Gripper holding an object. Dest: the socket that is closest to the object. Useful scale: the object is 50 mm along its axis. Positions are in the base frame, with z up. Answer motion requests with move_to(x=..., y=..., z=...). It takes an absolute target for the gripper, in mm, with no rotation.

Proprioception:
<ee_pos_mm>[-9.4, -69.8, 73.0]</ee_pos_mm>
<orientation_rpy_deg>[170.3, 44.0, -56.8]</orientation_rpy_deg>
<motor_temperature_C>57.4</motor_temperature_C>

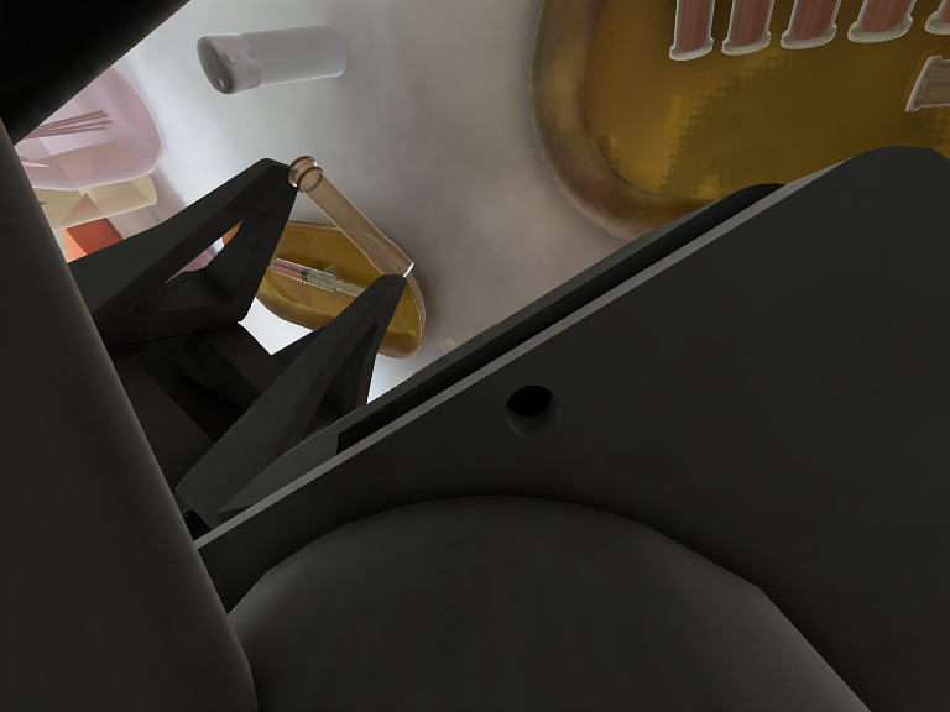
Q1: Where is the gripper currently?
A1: [-9.4, -69.8, 73.0]
